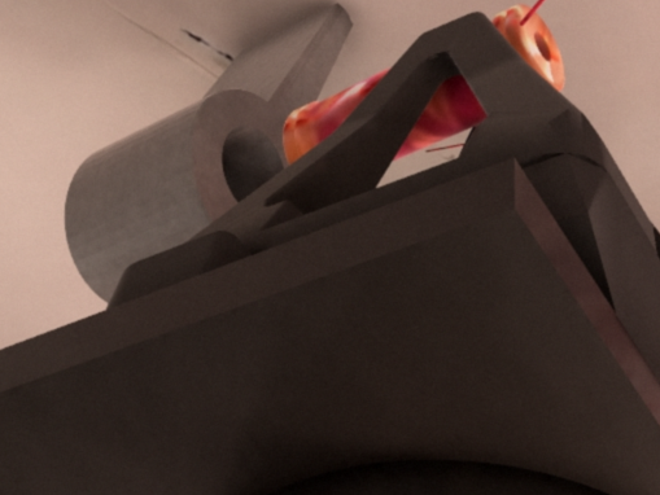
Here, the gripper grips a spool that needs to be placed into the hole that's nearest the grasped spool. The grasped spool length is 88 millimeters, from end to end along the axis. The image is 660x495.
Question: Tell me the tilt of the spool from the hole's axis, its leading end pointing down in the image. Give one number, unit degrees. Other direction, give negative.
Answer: 1

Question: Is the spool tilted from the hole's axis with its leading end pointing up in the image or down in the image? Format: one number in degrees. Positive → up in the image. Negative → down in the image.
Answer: -1

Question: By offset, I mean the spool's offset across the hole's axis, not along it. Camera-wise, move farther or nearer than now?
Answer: Nearer

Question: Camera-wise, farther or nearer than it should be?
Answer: Farther

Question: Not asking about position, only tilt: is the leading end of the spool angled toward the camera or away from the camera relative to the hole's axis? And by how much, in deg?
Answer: 0 degrees

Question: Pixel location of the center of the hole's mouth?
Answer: [255, 171]

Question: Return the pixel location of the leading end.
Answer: [308, 152]

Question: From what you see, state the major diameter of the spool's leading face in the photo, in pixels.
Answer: 88 px

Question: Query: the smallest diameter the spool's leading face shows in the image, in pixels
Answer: 50 px

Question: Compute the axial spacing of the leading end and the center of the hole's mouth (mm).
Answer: 12.1 mm

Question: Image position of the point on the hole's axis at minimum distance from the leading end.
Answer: [297, 152]

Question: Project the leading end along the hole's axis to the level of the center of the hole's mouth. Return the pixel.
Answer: [266, 170]

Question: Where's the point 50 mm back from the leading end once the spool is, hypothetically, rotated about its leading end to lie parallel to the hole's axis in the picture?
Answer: [502, 67]
